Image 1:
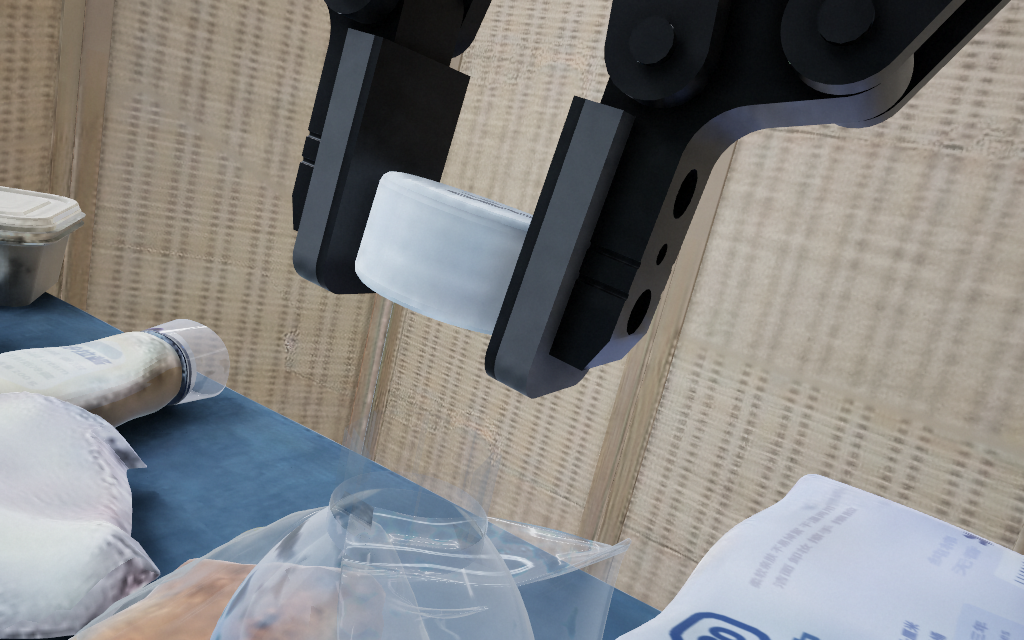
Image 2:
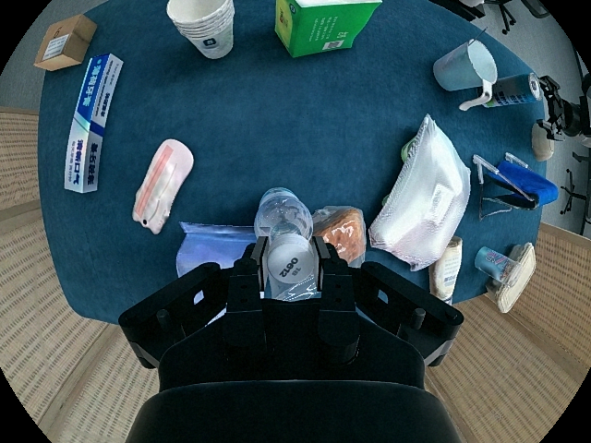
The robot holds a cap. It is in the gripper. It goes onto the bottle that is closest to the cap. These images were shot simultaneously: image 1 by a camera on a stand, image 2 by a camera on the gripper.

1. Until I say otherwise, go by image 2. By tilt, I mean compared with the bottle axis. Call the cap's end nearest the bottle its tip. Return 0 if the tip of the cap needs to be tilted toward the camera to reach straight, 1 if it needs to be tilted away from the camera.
1
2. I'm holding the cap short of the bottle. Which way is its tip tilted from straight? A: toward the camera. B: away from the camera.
A
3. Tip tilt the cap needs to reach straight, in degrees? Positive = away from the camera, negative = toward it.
+4°
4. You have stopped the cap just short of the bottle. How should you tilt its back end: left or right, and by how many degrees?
Right, 6°
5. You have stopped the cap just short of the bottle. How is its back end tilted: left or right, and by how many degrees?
Left, 6°
